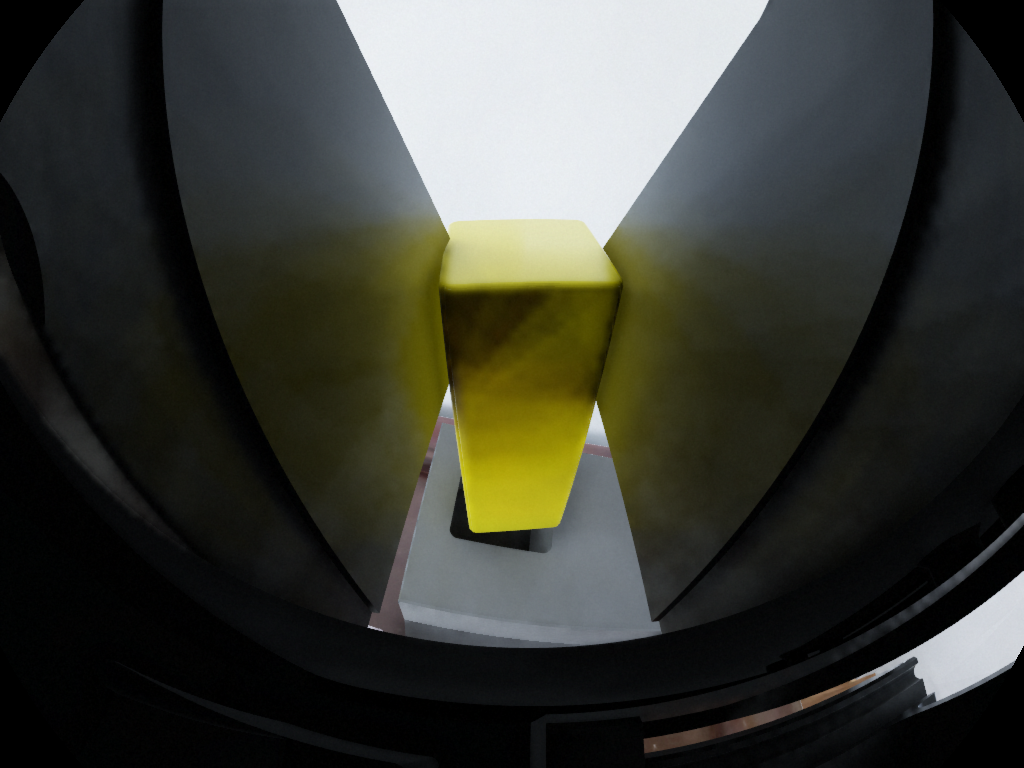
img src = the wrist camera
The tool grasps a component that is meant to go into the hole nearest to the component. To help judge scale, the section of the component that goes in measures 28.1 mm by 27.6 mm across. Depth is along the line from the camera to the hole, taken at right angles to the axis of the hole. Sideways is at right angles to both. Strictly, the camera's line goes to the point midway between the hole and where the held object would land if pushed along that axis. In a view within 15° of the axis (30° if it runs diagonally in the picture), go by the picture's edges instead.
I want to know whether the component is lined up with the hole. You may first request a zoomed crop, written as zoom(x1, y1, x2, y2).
zoom(350, 170, 810, 630)
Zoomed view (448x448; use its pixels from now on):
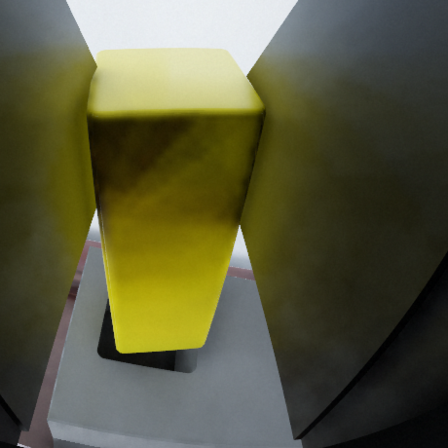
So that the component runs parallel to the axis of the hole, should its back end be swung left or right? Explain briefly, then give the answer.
Leading end at [157, 313]
50 mm back along its center line: [164, 200]
If it were straight, that would be at [204, 216]
The difference has a component of 43.9 px left
At about 4.51 px/mm, that's 43.9 / 4.51 = 9.7 mm
Its back end leans asin(9.7 / 50) = 11° that way, so its leading end points right
Final answer: Right
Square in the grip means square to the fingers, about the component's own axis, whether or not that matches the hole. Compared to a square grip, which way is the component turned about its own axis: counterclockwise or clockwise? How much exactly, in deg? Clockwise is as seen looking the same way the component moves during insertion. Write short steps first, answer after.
Across its leading end, its midline runs from [114, 315] to [199, 310]
Square in the fingers, that would run from [115, 311] to [199, 314]
So it's rolled about 7° counterclockwise
Final answer: 7° counterclockwise
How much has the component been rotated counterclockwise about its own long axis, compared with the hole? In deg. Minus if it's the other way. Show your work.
Across its leading end, its midline runs from [114, 315] to [199, 310]
Matched to the hole, that would run from [115, 308] to [199, 317]
So it's rolled about 11° counterclockwise
Final answer: 11
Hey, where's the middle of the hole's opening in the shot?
[152, 320]
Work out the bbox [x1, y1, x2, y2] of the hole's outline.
[95, 269, 201, 374]
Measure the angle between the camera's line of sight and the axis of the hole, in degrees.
27
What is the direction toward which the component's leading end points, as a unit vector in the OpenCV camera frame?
[-0.03, 0.71, 0.70]
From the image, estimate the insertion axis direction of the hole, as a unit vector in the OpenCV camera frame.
[-0.21, 0.64, 0.74]
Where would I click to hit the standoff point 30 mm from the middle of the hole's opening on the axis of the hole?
[174, 276]
